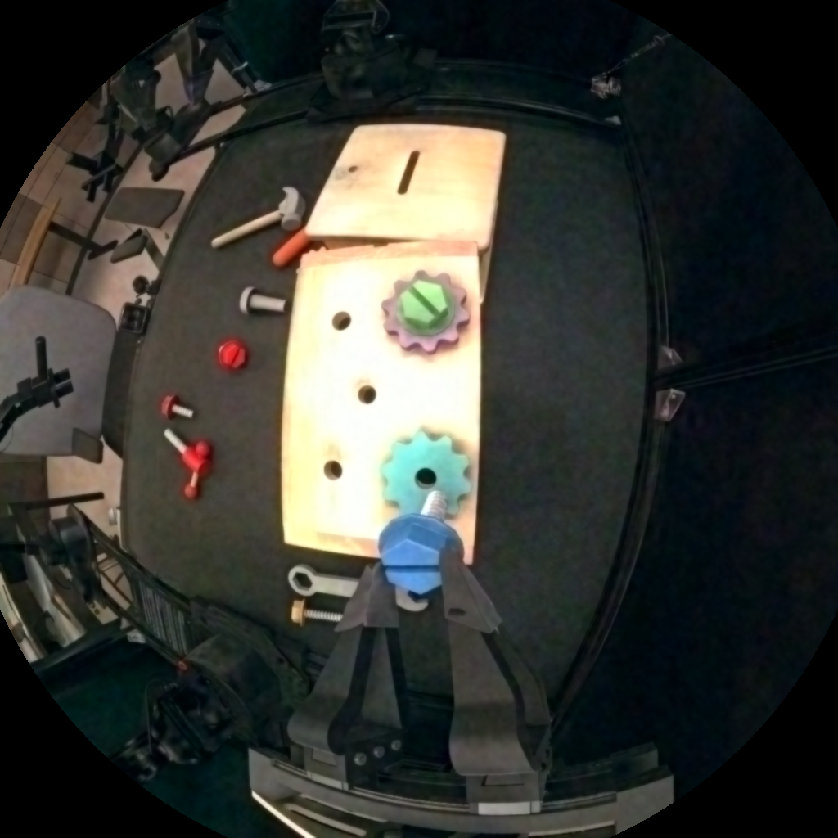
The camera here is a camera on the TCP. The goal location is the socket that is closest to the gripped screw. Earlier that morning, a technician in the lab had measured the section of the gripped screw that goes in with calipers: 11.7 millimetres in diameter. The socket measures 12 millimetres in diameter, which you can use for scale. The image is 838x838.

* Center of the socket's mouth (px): [425, 478]
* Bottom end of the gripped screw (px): [437, 499]
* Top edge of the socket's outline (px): [425, 468]
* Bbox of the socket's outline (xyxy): [414, 468, 436, 489]
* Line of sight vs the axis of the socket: 10°
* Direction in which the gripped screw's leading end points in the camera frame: [0.21, -0.22, 0.95]
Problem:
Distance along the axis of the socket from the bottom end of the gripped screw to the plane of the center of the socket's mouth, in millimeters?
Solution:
Unclear when looking along the axis: about 0 to 18 mm. A look from the side would settle it.
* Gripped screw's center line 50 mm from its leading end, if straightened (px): [428, 526]
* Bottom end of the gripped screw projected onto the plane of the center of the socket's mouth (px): [438, 495]
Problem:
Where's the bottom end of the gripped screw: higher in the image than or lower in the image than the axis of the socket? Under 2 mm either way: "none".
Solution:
Lower
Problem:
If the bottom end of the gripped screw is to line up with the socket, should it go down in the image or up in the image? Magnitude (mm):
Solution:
Up, 10 mm
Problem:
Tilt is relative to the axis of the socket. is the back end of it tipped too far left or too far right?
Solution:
left
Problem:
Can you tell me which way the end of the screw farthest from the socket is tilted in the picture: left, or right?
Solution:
Left
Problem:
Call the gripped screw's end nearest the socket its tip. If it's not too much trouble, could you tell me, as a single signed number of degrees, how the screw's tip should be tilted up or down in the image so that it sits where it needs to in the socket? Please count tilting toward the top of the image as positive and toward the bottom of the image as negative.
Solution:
-15°
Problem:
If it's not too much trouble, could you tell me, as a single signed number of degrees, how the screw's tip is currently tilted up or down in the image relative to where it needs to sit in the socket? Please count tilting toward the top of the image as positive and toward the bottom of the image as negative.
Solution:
+15°
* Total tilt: 16°
